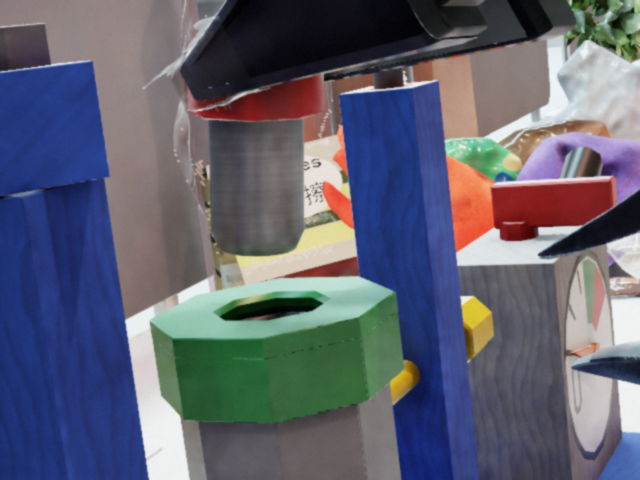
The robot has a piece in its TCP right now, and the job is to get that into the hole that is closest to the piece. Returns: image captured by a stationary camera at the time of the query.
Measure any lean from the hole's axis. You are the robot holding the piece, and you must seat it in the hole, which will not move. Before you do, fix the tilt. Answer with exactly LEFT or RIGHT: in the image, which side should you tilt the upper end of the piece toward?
LEFT
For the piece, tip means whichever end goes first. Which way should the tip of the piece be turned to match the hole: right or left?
Right
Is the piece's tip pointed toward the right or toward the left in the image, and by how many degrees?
Toward the left, 6°
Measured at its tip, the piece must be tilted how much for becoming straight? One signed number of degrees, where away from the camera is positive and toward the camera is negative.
-3°
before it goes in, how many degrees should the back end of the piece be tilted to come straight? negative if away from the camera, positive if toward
-3°
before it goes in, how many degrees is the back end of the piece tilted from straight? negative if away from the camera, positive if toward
+3°
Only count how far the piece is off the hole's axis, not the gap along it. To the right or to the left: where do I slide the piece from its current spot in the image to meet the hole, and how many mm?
To the right, 2 mm
